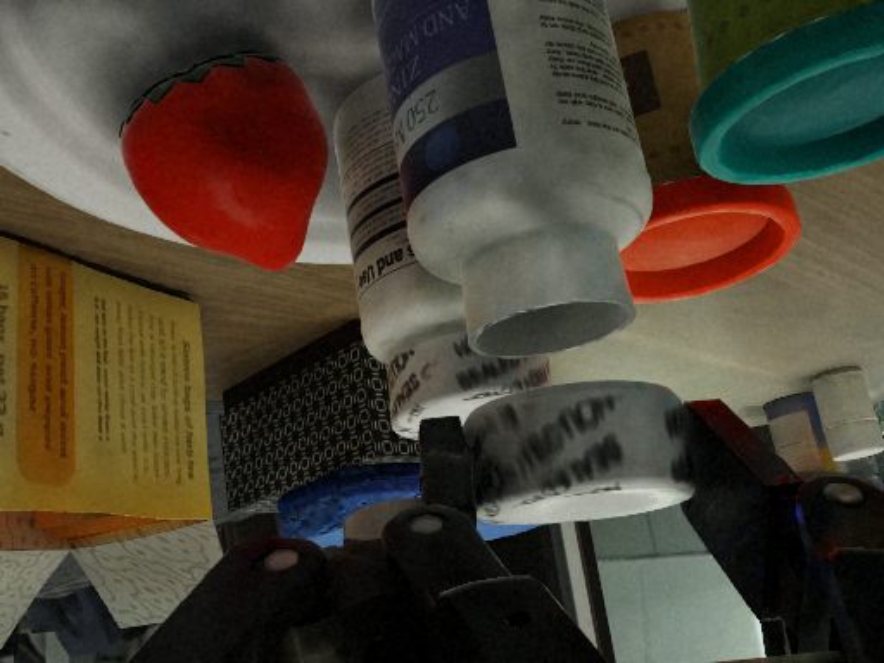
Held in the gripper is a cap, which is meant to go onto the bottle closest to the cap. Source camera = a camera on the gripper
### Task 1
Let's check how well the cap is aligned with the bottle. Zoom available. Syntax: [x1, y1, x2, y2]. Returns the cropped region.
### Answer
[370, 290, 670, 590]
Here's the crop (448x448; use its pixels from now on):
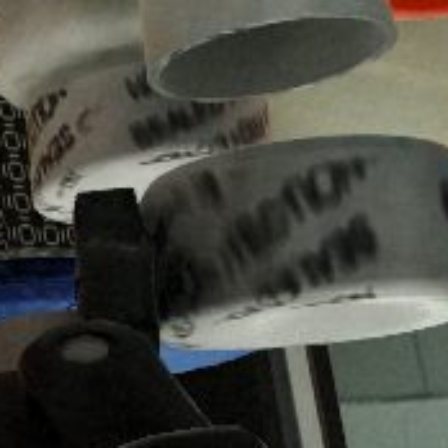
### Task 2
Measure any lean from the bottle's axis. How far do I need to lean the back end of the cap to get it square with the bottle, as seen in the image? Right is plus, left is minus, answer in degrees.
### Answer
4°
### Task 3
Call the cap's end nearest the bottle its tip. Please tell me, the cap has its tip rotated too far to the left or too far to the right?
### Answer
Too far to the right.
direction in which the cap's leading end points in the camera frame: [-0.08, -0.95, 0.31]
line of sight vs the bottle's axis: 73°
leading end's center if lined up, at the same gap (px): [294, 177]
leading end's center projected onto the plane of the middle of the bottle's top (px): [276, 60]
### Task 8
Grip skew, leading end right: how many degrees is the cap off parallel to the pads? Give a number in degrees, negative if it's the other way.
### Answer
0
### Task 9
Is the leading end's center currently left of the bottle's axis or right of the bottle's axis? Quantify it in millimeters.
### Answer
1 mm right
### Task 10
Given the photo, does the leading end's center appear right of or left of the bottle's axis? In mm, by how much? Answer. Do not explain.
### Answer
1 mm right
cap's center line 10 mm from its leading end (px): [310, 259]
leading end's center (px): [299, 175]
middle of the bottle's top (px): [272, 61]
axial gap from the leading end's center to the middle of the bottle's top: 15 mm
